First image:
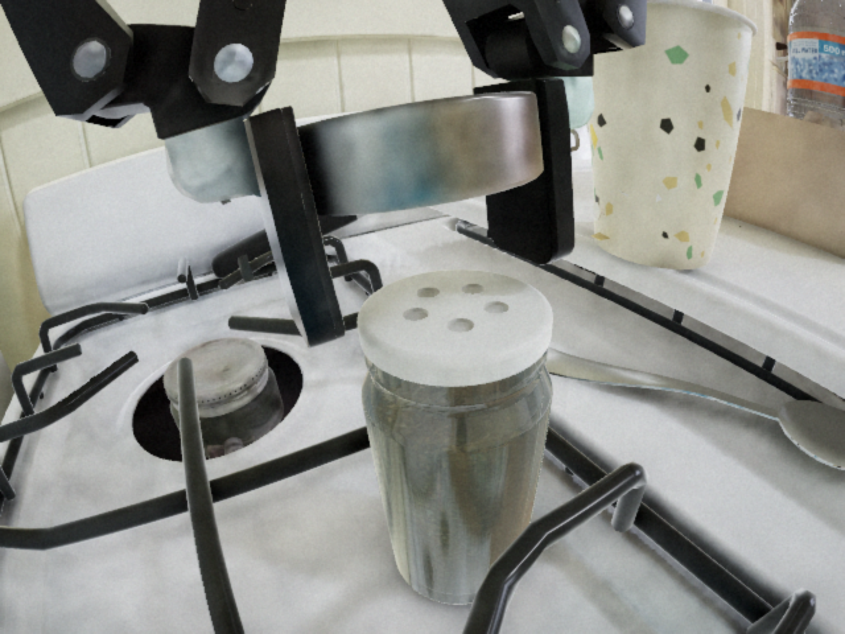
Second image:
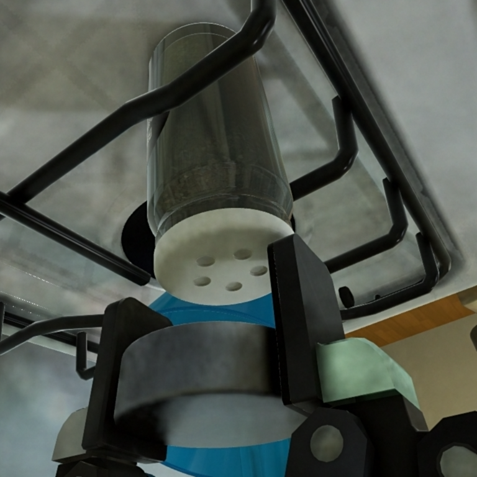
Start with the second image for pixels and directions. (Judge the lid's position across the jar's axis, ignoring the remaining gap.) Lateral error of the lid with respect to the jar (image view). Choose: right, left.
Left
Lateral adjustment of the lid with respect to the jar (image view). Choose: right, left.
Right
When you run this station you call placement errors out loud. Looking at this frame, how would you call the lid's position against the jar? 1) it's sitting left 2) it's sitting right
1
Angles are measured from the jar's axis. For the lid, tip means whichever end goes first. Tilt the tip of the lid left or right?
Left
